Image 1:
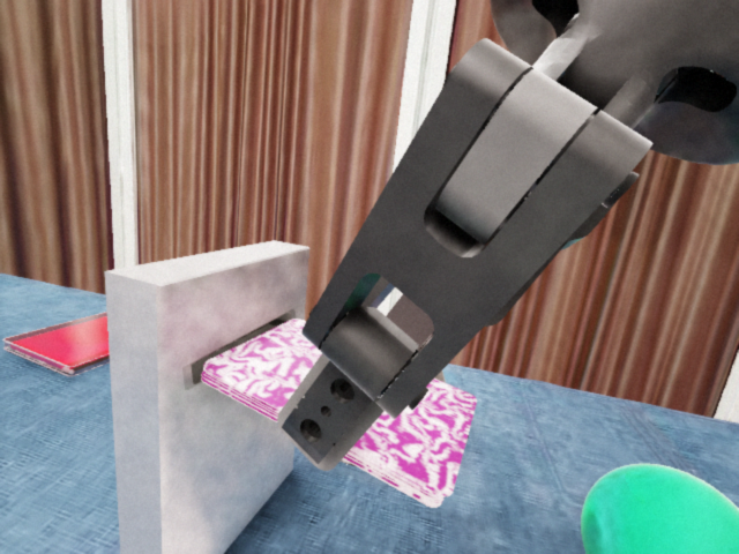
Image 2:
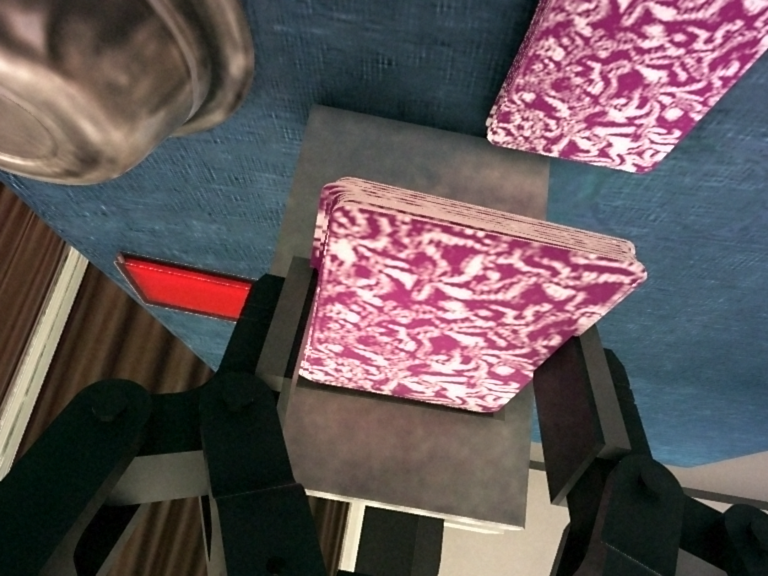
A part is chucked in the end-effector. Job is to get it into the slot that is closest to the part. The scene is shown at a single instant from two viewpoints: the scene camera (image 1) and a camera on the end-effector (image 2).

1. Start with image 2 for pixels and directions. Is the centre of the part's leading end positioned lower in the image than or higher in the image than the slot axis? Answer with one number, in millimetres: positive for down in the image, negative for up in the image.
+1

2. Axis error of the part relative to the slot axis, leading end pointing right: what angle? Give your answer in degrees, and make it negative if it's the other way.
-4

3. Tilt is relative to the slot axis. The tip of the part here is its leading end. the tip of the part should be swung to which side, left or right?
right

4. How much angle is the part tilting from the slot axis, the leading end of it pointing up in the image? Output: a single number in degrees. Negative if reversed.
-8

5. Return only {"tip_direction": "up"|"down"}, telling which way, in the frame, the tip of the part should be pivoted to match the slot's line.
{"tip_direction": "up"}

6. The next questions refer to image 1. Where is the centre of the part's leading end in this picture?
(253, 341)

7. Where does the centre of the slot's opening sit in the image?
(251, 341)

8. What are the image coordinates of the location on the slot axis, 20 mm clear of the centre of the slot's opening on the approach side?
(293, 353)

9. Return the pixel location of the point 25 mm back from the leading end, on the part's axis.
(304, 366)

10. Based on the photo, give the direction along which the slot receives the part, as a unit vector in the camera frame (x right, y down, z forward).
[-0.93, -0.19, 0.32]

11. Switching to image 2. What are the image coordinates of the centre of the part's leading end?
(393, 387)

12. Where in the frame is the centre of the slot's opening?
(392, 386)

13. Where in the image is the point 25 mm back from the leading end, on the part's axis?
(412, 356)

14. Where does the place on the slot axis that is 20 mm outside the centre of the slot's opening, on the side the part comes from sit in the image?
(400, 372)

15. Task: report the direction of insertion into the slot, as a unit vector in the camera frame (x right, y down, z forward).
[-0.11, 0.35, 0.93]

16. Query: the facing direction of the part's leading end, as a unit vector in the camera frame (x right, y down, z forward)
[-0.18, 0.47, 0.86]

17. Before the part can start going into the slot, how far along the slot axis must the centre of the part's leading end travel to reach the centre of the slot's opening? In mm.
2 mm

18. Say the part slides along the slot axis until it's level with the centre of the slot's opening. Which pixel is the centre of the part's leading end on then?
(393, 388)

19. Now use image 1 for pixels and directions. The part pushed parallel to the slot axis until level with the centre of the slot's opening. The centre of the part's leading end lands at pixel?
(250, 340)
